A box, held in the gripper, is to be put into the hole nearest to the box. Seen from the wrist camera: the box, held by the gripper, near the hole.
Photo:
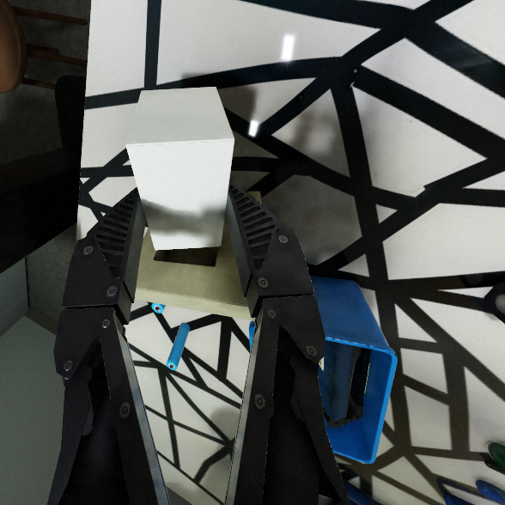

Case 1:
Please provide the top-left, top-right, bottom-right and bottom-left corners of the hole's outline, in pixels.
[175, 202], [225, 202], [215, 266], [152, 260]
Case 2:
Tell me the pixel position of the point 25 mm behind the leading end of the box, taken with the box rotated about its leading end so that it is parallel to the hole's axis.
[179, 197]
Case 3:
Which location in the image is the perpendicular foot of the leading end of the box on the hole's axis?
[186, 216]
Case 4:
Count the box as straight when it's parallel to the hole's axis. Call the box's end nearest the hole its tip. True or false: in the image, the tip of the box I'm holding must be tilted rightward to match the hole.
True
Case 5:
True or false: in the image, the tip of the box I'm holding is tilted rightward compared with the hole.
False
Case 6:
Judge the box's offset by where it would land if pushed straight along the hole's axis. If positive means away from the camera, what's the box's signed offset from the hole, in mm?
+2.5 mm
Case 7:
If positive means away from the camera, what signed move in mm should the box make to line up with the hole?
-2.5 mm
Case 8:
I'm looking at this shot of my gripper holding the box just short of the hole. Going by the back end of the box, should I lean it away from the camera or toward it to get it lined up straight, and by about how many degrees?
Away from the camera, 9°
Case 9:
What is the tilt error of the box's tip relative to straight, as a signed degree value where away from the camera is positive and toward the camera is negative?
+9°
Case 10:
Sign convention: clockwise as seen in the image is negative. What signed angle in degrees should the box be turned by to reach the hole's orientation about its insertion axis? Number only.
-16
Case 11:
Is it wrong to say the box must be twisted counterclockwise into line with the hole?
Yes
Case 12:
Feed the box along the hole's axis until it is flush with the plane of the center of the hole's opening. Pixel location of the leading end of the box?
[191, 227]
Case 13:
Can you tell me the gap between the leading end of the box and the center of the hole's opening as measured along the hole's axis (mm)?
19.8
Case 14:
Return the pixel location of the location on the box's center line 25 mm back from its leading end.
[185, 198]
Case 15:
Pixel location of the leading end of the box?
[186, 214]
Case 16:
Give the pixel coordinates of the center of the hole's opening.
[191, 229]
